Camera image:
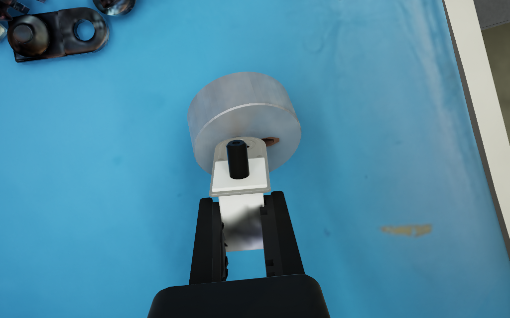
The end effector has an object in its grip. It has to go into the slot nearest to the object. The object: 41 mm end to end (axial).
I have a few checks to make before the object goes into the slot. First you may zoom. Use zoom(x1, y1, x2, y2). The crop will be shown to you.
zoom(130, 40, 360, 270)
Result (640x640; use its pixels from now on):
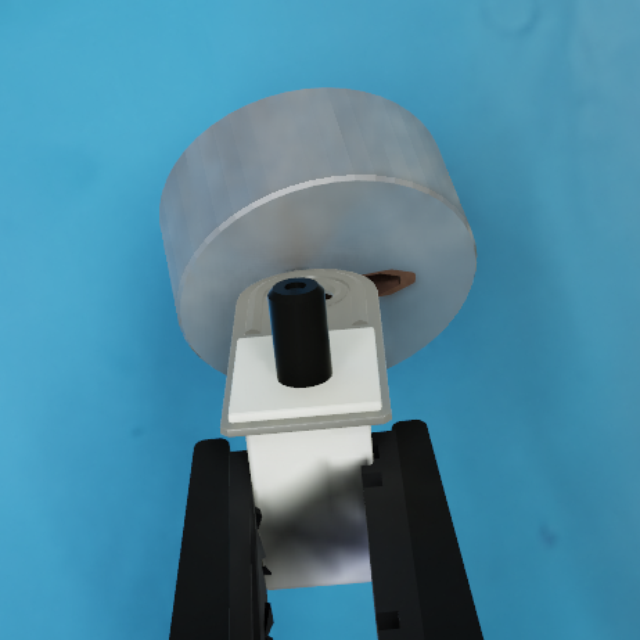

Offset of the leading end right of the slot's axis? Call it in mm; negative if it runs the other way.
-2.0

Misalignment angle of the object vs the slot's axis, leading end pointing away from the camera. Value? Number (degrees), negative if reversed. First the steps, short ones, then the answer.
If it were straight, the object would be seen about 48° from end-on
It's seen about 22° from end-on
Its tail end leans 48 - 22 = 26° towards the camera, so its leading end points away from the camera
Final answer: 26

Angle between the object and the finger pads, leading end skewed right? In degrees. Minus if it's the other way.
1

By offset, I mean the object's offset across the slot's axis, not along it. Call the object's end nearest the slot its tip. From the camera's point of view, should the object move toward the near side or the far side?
Toward the far side.

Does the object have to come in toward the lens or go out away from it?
out

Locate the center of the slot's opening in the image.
[330, 293]

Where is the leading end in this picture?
[307, 272]

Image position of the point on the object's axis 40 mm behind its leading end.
[305, 423]

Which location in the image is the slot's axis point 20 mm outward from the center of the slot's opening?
[365, 414]

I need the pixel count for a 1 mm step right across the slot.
7.7

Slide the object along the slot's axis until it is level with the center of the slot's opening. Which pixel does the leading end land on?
[306, 269]
